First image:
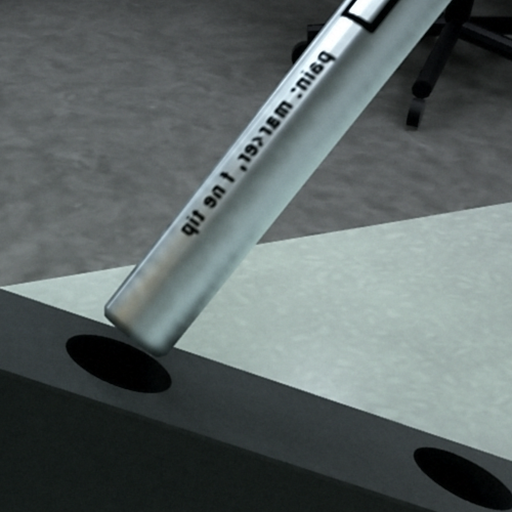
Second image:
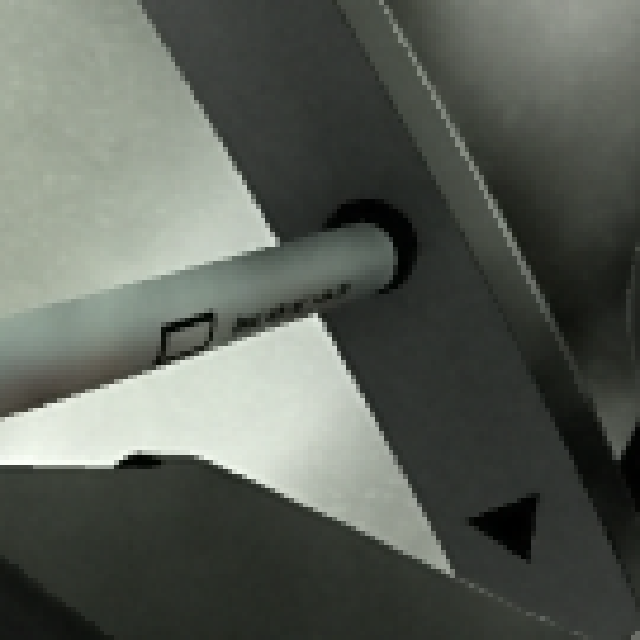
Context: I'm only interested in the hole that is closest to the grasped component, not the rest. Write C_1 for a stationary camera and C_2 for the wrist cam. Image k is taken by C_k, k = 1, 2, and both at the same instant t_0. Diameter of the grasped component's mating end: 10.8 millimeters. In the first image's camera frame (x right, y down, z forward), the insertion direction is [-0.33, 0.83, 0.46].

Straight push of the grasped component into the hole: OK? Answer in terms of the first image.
No. Swing the grasped component's back end 15.9 degrees left and 17.4 degrees toward the camera, pivoting on its leading end. Then push it straight in.
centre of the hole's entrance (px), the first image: (119, 362)
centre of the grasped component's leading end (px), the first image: (130, 336)
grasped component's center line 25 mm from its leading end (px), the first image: (248, 187)
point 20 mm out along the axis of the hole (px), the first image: (173, 230)
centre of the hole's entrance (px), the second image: (368, 247)
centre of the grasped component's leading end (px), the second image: (368, 256)
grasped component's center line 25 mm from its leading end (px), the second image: (279, 285)
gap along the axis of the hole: 4.5 mm
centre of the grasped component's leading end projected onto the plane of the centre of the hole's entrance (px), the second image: (372, 246)
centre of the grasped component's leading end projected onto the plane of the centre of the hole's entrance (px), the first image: (118, 364)

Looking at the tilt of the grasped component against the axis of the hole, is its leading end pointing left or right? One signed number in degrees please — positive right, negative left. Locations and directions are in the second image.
23.3

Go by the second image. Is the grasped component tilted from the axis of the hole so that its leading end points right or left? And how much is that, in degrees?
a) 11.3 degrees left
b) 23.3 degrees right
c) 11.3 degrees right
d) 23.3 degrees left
b
